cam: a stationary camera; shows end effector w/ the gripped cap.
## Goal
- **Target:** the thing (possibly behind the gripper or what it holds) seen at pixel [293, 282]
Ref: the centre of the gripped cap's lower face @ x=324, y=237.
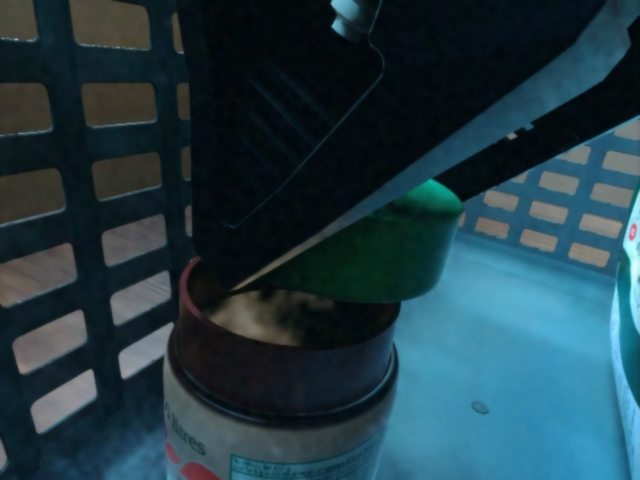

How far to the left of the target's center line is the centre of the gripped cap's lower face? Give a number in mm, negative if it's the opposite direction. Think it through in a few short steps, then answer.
Lower end at x=324, y=237, target at x=293, y=282
Gap along the axis ≈ 10.0 mm
Pushed straight on, it lands at x=320, y=268
Its miss has a component of 25.2 px to the right
Scale that way ≈ 3.53 px/mm
Offset = 25.2 / 3.53 = 7.1 mm
=> -7.1
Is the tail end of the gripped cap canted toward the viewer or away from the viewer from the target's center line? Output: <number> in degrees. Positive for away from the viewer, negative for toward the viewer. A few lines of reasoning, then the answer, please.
If it were straight, the gripped cap would be seen about 67° from end-on
It's seen about 68° from end-on
Its tail end leans 68 - 67 = 1° away from the viewer, so its lower end points toward the viewer
=> 1
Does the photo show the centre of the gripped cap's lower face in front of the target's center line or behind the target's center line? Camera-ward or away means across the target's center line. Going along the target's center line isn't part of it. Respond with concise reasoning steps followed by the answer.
Lower end at x=324, y=237, target at x=293, y=282
Gap along the axis ≈ 10.0 mm
Pushed straight on, it lands at x=320, y=268
Its miss has a component of 17.0 px away from the viewer
Scale that way ≈ 1.66 px/mm
Offset = 17.0 / 1.66 = 10.2 mm
=> behind
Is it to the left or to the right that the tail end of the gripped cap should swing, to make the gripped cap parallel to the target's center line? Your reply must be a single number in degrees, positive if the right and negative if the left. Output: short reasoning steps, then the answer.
Lower end at x=324, y=237
10 mm back along its center line: x=332, y=204
If it were straight, that would be at x=329, y=204
The difference has a component of 3.4 px to the right
At about 3.62 px/mm, that's 3.4 / 3.62 = 0.9 mm
Its tail end leans asin(0.9 / 10) = 5° that way, so its lower end points to the left
=> -5
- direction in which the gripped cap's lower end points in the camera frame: [-0.22, 0.90, 0.39]
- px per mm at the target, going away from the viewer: 1.8
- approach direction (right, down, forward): [-0.12, 0.91, 0.39]
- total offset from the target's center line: 12.5 mm
